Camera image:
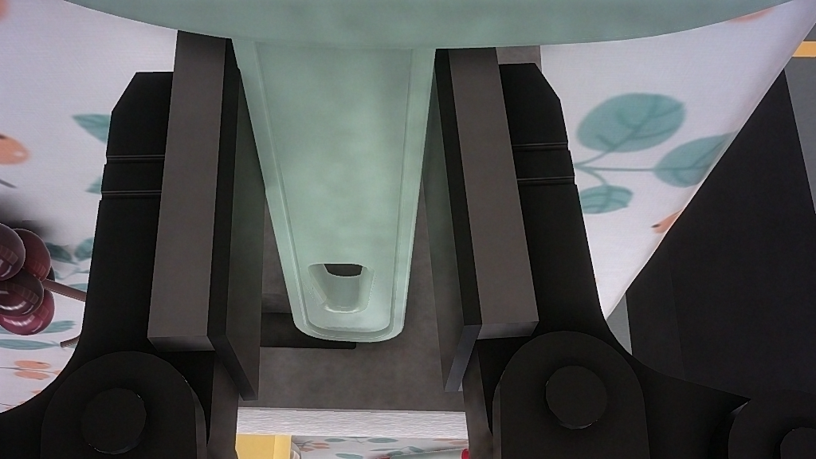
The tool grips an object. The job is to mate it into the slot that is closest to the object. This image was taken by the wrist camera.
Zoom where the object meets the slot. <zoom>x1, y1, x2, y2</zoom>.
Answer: <zoom>160, 89, 530, 459</zoom>
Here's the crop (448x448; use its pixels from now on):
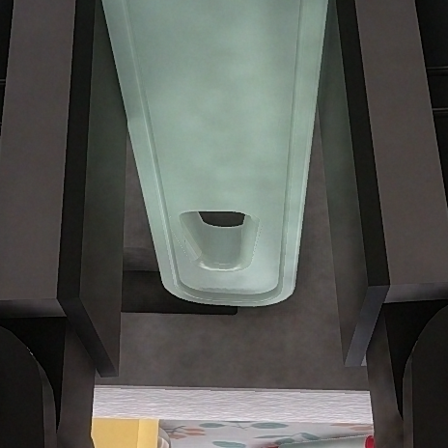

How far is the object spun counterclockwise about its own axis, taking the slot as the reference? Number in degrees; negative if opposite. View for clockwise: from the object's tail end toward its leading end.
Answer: -1

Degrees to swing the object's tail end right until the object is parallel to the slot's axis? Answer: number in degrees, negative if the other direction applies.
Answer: -1

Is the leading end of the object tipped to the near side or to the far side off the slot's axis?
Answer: Near side

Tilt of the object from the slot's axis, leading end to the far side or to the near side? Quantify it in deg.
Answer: Near side, 7 degrees

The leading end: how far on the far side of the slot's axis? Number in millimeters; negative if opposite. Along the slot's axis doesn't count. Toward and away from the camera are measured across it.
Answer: -1

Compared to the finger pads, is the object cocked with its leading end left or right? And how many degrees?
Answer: Left, 2 degrees
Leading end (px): (230, 282)
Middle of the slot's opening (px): (168, 280)
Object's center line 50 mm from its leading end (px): (233, 88)
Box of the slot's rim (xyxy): [93, 246, 239, 315]
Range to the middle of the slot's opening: 14.6 cm
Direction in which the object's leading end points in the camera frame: [-0.07, 0.50, 0.86]
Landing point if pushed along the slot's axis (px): (230, 283)
